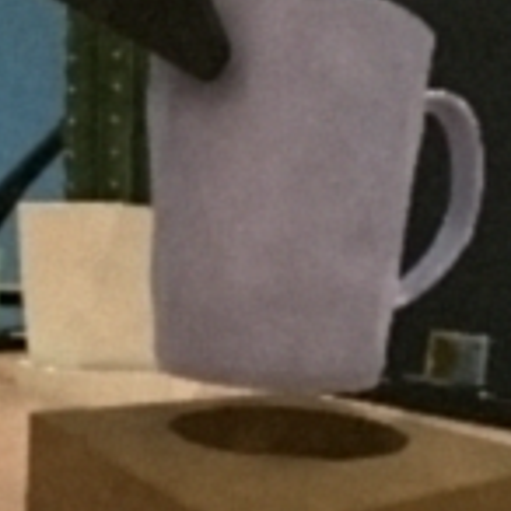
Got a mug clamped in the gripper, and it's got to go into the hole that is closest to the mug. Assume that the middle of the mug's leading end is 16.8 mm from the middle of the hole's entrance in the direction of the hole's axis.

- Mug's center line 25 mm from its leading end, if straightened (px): (269, 291)
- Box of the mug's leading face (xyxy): [155, 355, 377, 393]
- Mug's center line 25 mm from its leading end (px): (271, 291)
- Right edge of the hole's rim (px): (408, 435)
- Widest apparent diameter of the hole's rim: 243 px
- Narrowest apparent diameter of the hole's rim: 53 px
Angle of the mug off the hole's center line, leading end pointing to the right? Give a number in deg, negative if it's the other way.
-1.2
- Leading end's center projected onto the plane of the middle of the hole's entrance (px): (263, 425)
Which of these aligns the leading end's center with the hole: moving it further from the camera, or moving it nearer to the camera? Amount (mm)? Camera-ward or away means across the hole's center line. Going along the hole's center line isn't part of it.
Unclear from this view: probably between 7.0 mm nearer and 13.0 mm further. A closer look or another angle would help.
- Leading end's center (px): (265, 371)
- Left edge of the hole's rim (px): (169, 420)
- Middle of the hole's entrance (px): (287, 428)
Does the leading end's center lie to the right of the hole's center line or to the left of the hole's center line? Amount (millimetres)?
Left, 7.6 mm
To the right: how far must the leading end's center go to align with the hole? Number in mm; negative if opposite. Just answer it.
7.6
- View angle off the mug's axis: 81.5°
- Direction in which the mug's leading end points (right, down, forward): [-0.07, 1.00, 0.03]
